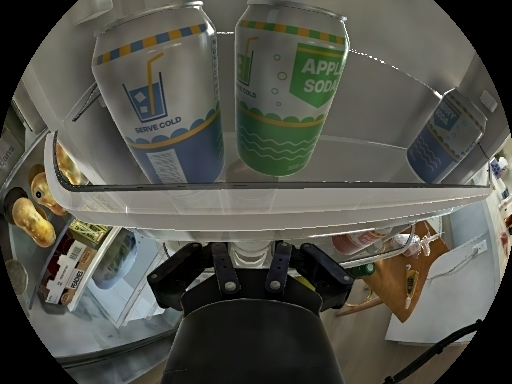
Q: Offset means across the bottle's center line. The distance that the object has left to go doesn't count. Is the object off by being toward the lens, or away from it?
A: Away from the lens, 2.6 mm.
